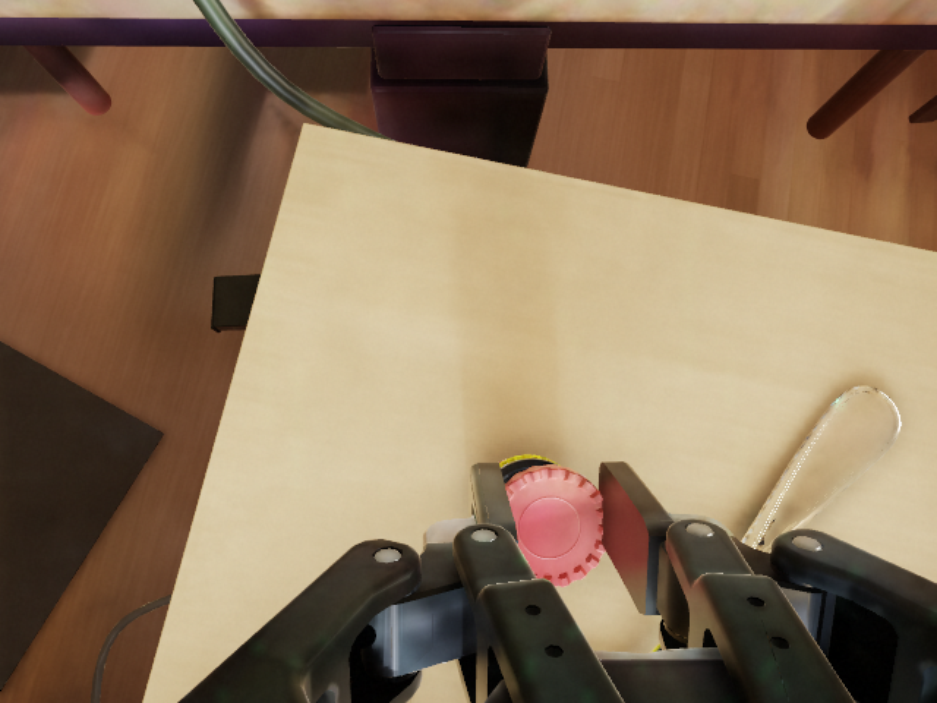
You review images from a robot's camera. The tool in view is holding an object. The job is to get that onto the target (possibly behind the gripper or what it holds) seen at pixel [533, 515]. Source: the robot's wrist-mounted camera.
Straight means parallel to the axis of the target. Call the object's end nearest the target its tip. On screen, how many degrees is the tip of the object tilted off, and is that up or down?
15°, up

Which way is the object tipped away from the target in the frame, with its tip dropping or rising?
rising

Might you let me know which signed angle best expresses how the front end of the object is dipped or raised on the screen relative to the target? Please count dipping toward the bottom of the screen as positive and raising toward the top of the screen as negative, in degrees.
-15°

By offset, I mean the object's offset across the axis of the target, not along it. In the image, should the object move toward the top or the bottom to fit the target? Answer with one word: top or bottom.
top

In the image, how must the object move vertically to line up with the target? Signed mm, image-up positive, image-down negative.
+1.4 mm

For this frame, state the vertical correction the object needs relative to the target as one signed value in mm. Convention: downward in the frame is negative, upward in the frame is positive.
+1.4 mm

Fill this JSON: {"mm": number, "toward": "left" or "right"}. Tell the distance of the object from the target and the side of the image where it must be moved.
{"mm": 2.5, "toward": "left"}

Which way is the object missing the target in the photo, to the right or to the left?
It's missing it to the right.

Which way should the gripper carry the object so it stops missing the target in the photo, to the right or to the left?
It should carry it to the left.
